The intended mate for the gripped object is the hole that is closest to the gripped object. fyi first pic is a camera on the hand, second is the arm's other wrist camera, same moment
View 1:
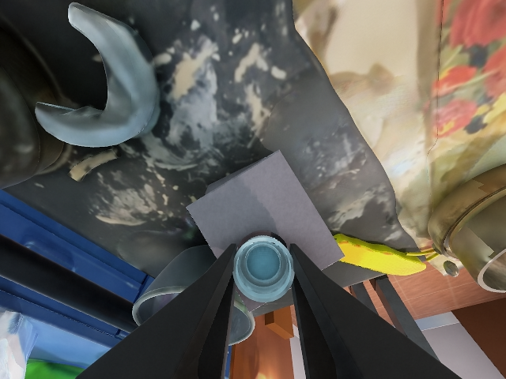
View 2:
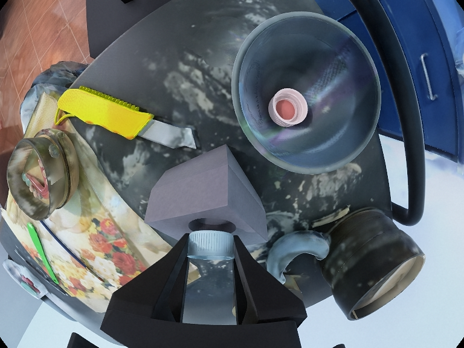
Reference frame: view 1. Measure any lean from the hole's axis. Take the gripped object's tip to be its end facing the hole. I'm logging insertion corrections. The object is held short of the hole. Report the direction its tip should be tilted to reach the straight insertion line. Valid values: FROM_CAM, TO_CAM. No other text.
TO_CAM
